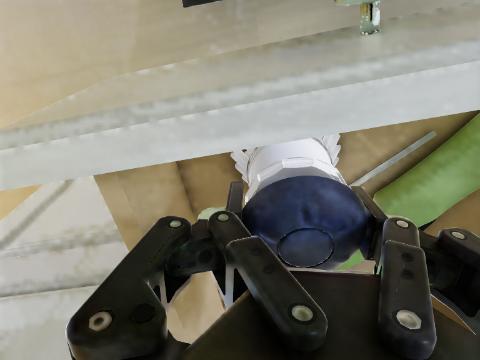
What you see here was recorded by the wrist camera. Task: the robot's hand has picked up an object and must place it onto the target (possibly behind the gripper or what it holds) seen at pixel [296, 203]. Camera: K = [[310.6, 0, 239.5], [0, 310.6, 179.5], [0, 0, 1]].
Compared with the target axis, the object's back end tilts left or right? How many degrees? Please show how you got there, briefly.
Leading end at [301, 227]
10 mm back along its center line: [304, 242]
If it were straight, that would be at [304, 240]
The difference has a component of 0.5 px left
At about 2.3 px/mm, that's 0.5 / 2.3 = 0.2 mm
Its back end leans asin(0.2 / 10) = 1° that way, so its leading end points right
Answer: 1° left

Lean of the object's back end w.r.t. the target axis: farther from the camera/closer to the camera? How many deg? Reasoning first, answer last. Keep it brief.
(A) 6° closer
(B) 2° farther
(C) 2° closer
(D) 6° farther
Leading end at [301, 227]
10 mm back along its center line: [304, 242]
If it were straight, that would be at [304, 240]
The difference has a component of 2.0 px farther from the camera
At about 1.78 px/mm, that's 2.0 / 1.78 = 1.1 mm
Its back end leans asin(1.1 / 10) = 6° that way, so its leading end points closer to the camera
Answer: D

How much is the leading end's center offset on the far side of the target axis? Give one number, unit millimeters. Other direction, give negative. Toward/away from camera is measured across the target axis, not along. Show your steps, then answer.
Leading end at [301, 227], target at [296, 203]
Gap along the axis ≈ 15.3 mm
Pushed straight on, it lands at [296, 209]
Its miss has a component of 5.5 px farther from the camera
Scale that way ≈ 1.64 px/mm
Offset = 5.5 / 1.64 = 3.4 mm
Answer: 3.4

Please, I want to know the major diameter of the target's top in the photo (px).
104

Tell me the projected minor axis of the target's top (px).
85

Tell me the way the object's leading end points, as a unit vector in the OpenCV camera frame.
[0.02, -0.57, 0.82]

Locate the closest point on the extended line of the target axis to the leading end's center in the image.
[300, 221]
